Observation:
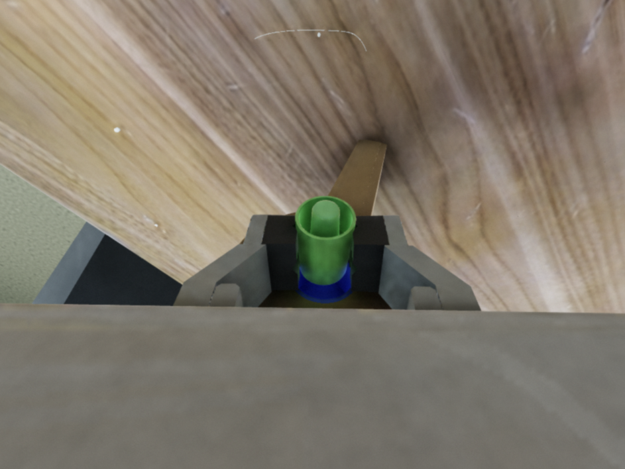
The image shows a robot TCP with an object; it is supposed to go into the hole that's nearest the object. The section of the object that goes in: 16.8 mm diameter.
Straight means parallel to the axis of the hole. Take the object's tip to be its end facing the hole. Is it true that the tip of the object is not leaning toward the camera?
Yes

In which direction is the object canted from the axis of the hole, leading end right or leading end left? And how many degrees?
right, 1.1°

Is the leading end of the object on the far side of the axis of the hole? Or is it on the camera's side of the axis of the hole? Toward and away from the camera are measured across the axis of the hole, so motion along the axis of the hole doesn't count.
far side

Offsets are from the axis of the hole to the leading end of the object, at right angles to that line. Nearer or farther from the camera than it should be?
farther

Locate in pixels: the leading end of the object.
[323, 265]

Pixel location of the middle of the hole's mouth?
[323, 274]

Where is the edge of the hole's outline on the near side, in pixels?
[321, 299]

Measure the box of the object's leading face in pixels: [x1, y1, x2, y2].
[299, 247, 346, 285]

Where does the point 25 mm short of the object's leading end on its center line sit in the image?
[325, 213]

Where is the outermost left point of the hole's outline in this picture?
[293, 271]

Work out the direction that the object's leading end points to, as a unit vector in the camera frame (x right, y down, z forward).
[0.00, 0.64, 0.77]

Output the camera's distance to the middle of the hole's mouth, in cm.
12.3 cm

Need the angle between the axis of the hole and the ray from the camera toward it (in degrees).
38.9°

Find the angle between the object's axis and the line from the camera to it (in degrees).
35.6°

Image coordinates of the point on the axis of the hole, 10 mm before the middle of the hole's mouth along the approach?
[325, 254]

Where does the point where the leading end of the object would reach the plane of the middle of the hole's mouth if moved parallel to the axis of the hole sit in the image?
[322, 268]

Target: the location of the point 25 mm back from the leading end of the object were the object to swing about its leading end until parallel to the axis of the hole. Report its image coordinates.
[327, 209]
